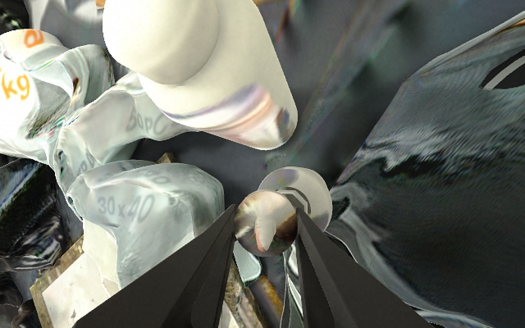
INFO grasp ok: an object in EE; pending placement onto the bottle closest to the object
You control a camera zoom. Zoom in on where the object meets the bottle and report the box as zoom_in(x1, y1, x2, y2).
zoom_in(190, 160, 340, 310)
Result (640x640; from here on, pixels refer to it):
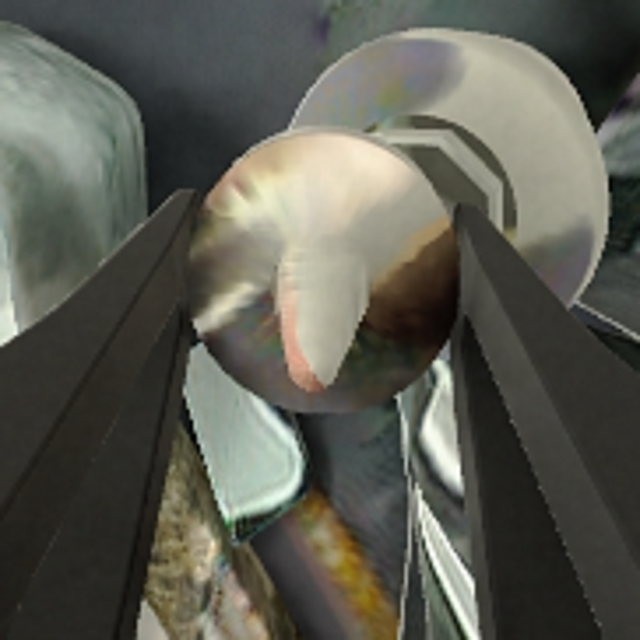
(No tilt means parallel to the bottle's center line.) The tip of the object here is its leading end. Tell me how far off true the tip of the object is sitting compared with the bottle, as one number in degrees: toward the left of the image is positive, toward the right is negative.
15°
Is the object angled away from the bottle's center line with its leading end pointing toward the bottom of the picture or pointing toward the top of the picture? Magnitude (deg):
1° up
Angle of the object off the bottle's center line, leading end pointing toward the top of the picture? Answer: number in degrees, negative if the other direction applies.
1
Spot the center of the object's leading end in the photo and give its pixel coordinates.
(324, 247)
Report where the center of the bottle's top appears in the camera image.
(406, 224)
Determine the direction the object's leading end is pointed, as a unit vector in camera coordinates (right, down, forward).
[0.05, 0.02, 1.00]
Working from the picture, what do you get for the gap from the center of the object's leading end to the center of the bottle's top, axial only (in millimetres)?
14.9
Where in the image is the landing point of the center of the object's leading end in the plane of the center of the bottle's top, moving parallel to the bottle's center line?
(349, 224)
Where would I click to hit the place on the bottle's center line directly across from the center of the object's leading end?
(387, 248)
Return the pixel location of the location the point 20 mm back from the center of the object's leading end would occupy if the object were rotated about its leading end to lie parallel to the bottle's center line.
(279, 289)
